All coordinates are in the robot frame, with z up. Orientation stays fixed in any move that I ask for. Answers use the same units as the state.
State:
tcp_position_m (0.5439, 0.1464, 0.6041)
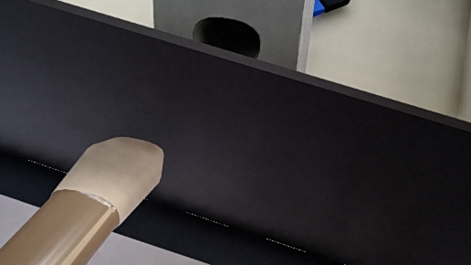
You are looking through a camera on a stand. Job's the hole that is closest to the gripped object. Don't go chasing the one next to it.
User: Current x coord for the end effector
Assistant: 0.5439 m
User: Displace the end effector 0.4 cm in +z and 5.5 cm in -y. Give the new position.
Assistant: (0.5439, 0.0914, 0.6081)
